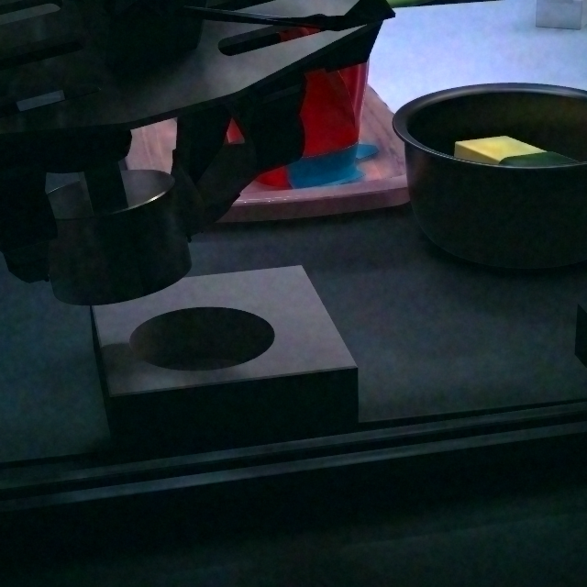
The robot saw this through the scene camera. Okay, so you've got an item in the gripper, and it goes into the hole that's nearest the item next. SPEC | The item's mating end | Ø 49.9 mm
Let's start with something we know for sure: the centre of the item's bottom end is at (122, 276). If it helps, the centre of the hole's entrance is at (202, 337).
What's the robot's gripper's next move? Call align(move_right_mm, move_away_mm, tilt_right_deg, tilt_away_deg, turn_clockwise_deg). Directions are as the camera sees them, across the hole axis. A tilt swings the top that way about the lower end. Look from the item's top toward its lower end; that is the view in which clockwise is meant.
align(26.9, 3.9, 8, -3, 0)
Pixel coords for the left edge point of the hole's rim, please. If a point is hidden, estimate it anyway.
(129, 342)
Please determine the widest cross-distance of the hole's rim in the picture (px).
145
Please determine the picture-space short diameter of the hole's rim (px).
63
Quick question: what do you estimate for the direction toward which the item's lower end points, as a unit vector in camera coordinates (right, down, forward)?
[0.17, 0.91, 0.37]
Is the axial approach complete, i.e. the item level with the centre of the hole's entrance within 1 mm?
No
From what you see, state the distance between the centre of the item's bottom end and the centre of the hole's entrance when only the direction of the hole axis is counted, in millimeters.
28
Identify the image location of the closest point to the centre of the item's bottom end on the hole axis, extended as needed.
(198, 267)
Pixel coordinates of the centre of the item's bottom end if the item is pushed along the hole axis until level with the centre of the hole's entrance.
(128, 347)
